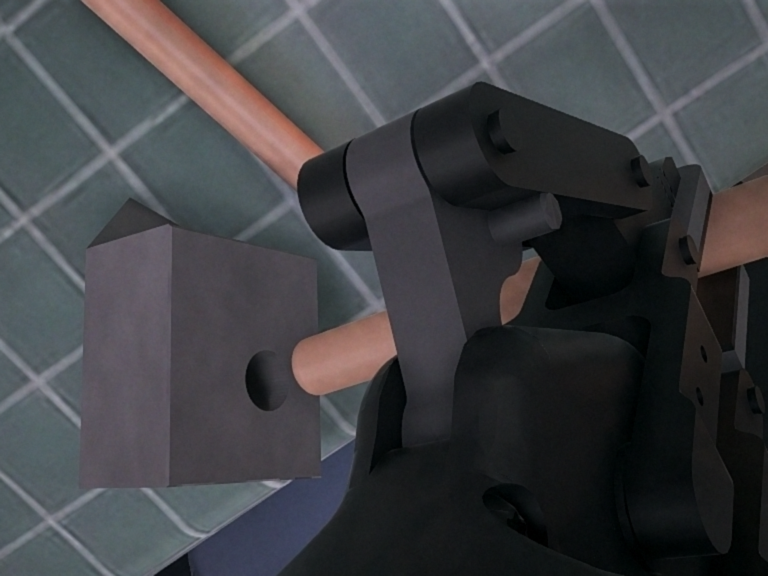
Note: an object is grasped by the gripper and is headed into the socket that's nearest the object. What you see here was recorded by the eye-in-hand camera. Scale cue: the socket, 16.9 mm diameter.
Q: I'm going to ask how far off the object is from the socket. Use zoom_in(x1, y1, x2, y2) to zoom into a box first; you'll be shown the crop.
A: zoom_in(180, 290, 380, 490)
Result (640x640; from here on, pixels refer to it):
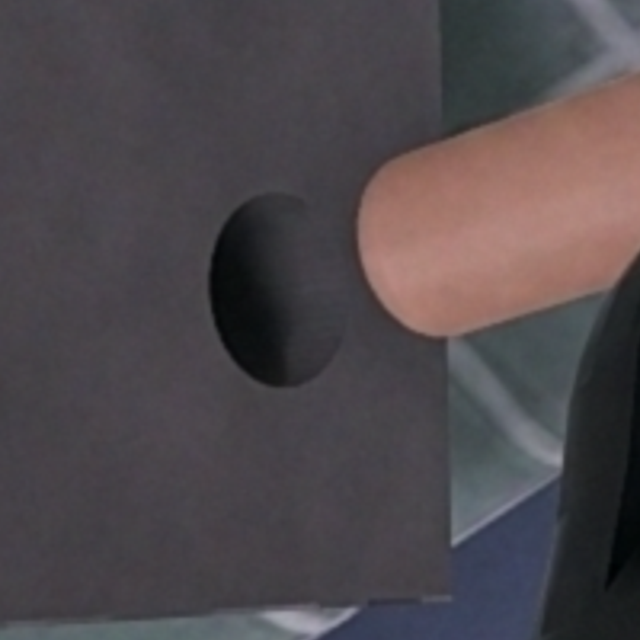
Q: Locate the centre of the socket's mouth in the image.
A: (281, 289)
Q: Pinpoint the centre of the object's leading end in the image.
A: (400, 254)
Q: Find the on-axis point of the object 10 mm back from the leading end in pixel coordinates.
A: (494, 223)
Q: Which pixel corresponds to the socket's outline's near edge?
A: (209, 298)
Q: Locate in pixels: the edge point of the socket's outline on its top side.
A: (270, 192)
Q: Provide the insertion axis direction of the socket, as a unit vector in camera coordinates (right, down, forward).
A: [-0.79, 0.15, 0.60]
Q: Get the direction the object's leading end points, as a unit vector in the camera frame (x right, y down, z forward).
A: [-0.82, 0.31, 0.48]
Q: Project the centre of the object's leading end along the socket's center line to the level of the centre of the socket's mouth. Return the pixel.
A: (296, 267)
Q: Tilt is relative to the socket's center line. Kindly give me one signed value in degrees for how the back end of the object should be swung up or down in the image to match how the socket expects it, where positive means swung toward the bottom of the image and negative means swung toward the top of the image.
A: +9°
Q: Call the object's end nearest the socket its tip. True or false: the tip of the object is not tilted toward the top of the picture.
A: True
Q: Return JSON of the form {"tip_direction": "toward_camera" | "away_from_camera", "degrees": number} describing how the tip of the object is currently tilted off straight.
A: {"tip_direction": "toward_camera", "degrees": 7}
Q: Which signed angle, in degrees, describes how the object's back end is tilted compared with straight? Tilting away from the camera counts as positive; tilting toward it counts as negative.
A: +7°
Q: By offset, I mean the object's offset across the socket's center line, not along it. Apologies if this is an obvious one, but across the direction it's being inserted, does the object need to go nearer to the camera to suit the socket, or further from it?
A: nearer
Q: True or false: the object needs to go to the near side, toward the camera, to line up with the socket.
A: True
